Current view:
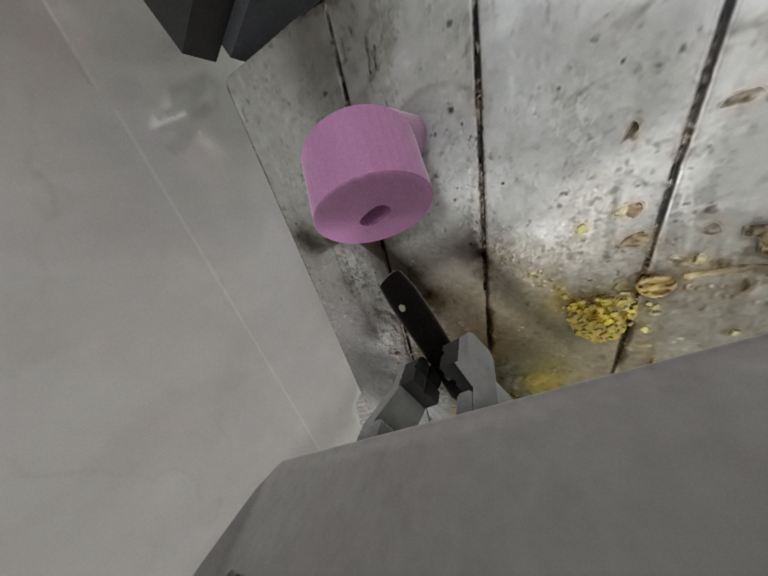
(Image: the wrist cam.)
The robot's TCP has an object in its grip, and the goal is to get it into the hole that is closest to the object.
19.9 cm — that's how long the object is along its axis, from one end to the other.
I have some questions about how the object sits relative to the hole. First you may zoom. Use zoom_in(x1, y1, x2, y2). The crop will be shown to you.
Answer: zoom_in(300, 160, 540, 400)
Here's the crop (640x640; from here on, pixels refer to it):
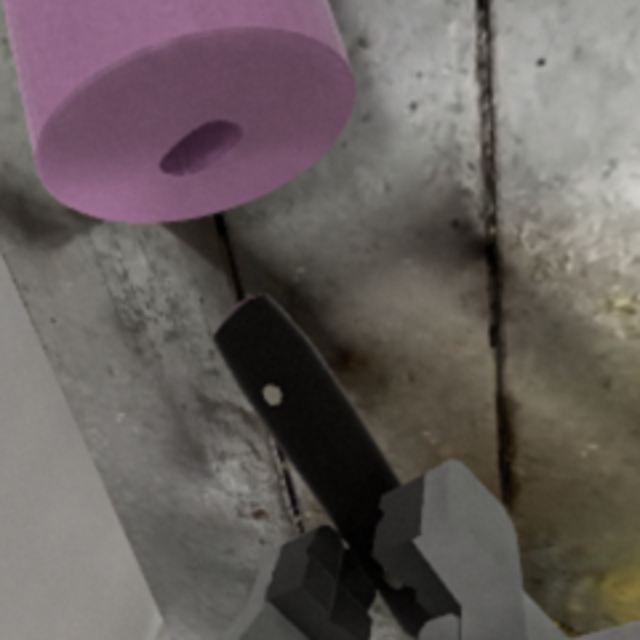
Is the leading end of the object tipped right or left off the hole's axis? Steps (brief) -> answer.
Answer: Leading end at [236, 308]
30 mm back along its center line: [316, 431]
If it were straight, that would be at [274, 449]
The difference has a component of 45.0 px right
At about 5.02 px/mm, that's 45.0 / 5.02 = 9.0 mm
Its rear end leans asin(9.0 / 30) = 17° that way, so its leading end points left
Answer: Left
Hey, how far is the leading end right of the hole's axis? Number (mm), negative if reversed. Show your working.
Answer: Leading end at [236, 308], hole at [200, 150]
Gap along the axis ≈ 37.0 mm
Pushed straight in, it lands at [194, 153]
Its miss has a component of 6.3 px left
Scale that way ≈ 4.51 px/mm
Offset = 6.3 / 4.51 = 1.4 mm
Answer: -1.4
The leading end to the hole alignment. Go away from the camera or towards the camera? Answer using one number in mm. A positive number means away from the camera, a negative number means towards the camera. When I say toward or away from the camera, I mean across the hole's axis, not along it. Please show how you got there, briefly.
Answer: Leading end at [236, 308], hole at [200, 150]
Gap along the axis ≈ 37.0 mm
Pushed straight in, it lands at [194, 153]
Its miss has a component of 1.3 px away from the camera
Scale that way ≈ 2.34 px/mm
Offset = 1.3 / 2.34 = 0.6 mm
Answer: -0.6
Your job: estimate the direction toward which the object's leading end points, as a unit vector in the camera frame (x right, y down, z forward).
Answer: [-0.53, -0.83, 0.19]
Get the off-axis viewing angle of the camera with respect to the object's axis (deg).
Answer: 77°
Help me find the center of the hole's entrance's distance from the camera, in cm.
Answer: 13.9 cm
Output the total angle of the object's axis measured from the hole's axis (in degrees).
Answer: 17°
